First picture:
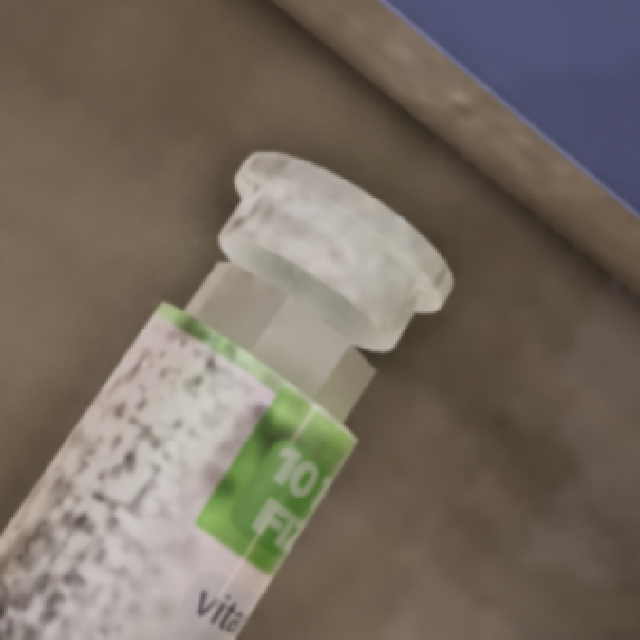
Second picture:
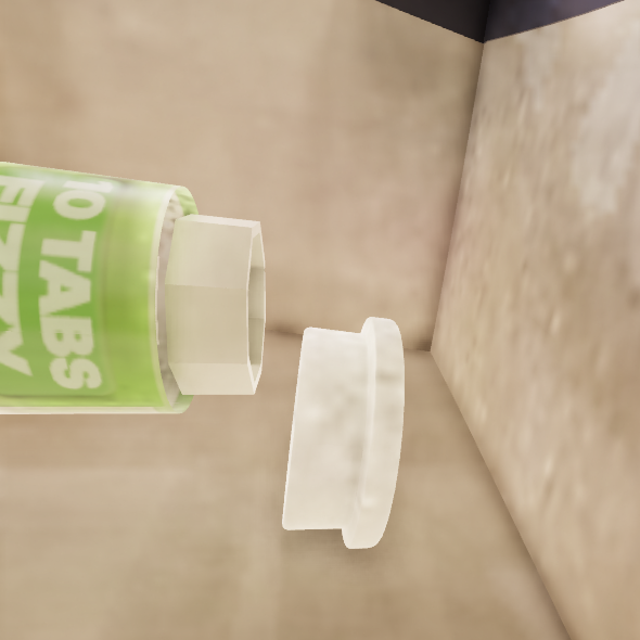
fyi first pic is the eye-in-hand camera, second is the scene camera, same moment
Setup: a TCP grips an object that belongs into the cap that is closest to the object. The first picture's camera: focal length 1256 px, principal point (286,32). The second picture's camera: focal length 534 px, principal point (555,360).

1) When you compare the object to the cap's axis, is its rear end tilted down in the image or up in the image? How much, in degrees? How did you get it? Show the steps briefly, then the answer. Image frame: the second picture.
Leading end at (257,306)
20 mm back along its center line: (71,297)
If it were straight, that would be at (69,284)
The difference has a component of 11.8 px down in the image
At about 8.18 px/mm, that's 11.8 / 8.18 = 1.4 mm
Its rear end leans asin(1.4 / 20) = 4° that way, so its leading end points up in the image
So: down, 4°
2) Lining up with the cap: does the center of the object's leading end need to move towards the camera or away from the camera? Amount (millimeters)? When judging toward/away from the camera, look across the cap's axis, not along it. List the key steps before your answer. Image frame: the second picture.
The second picture: leading end at (257,306), cap at (294,425)
The first picture: leading end at (296,314), cap at (303,294)
Let g be the gap along the axis, d the offset away from the second picture's camera, and s the offset downward in the second picture
s ≈ -16.3 mm
In the second picture it looks 6.1 mm out along the axis: 1.0 g + 0.01 d = 6.1
In the first picture it looks 0.6 mm across the axis (right is positive): -1.0 d + 0.1 s = 0.6
Solving: g = 6.1 mm, d = -2.2 mm
So: away, 2.2 mm
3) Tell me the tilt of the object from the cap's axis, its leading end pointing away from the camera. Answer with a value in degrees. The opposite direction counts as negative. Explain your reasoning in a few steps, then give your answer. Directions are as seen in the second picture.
Leading end at (257,306)
20 mm back along its center line: (71,297)
If it were straight, that would be at (69,284)
The difference has a component of 2.5 px away from the camera
At about 3.25 px/mm, that's 2.5 / 3.25 = 0.8 mm
Its rear end leans asin(0.8 / 20) = 2° that way, so its leading end points towards the camera
So: -2
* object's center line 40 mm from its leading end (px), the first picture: (101,605)
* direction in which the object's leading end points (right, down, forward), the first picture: [0.56, -0.77, 0.29]
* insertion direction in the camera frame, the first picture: [0.53, -0.77, 0.36]
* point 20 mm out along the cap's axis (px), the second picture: (121,419)
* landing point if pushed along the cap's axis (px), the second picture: (306,312)
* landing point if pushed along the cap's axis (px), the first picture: (321,273)
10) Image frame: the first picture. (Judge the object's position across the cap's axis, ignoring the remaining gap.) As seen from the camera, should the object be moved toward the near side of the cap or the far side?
far
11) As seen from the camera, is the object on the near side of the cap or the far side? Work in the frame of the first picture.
near
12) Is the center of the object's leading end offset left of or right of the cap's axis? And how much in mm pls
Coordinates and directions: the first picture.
right, 0.6 mm
